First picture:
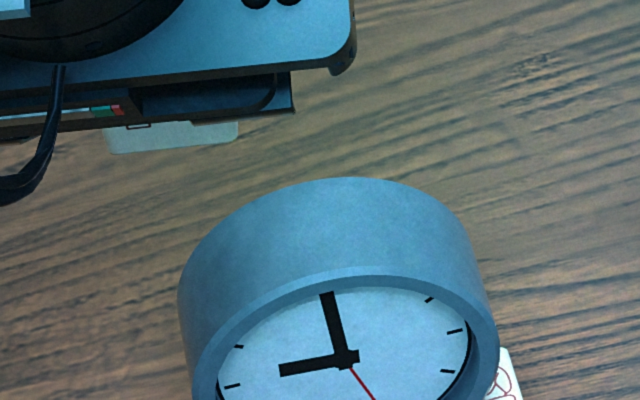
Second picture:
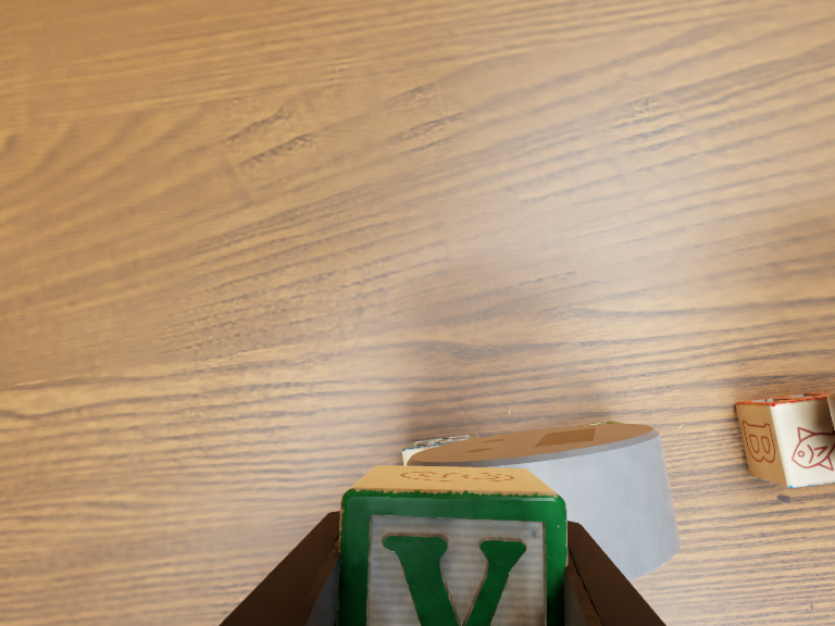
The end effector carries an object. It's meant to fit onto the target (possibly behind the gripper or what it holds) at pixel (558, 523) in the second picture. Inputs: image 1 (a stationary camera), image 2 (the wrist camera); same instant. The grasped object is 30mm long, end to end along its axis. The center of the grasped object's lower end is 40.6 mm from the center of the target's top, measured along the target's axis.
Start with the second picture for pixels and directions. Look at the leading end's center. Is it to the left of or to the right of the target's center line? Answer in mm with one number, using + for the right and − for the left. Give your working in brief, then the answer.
Leading end at [450, 552], target at [558, 523]
Gap along the axis ≈ 40.6 mm
Pushed straight on, it lands at [451, 506]
Its miss has a component of 106.3 px to the left
Scale that way ≈ 4.15 px/mm
Offset = 106.3 / 4.15 = 25.6 mm
=> -25.6
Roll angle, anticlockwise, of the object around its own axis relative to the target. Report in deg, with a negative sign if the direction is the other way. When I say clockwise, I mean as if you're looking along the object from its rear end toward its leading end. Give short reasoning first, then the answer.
Across its leading end, its midline runs from [367, 549] to [535, 554]
Matched to the target, that would run from [368, 563] to [533, 541]
So it's rolled about 9° clockwise
=> -9
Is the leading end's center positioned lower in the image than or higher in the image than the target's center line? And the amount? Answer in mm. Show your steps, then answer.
Leading end at [450, 552], target at [558, 523]
Gap along the axis ≈ 40.6 mm
Pushed straight on, it lands at [451, 506]
Its miss has a component of 16.0 px toward the top of the picture
Scale that way ≈ 4.27 px/mm
Offset = 16.0 / 4.27 = 3.7 mm
=> Higher, 3.7 mm
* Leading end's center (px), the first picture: [174, 106]
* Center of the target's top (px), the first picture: [313, 226]
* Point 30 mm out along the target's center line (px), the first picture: [294, 136]
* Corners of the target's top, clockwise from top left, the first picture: [267, 187], [337, 171], [362, 266], [288, 283]
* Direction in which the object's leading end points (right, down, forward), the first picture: [0.14, 0.70, 0.70]
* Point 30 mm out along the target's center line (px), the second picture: [585, 559]
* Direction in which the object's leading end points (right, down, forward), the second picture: [0.05, 0.15, 0.99]
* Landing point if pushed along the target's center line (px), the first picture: [207, 228]
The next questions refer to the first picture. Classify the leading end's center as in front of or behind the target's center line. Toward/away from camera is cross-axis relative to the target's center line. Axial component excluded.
Behind
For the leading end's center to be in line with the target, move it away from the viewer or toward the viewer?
Toward
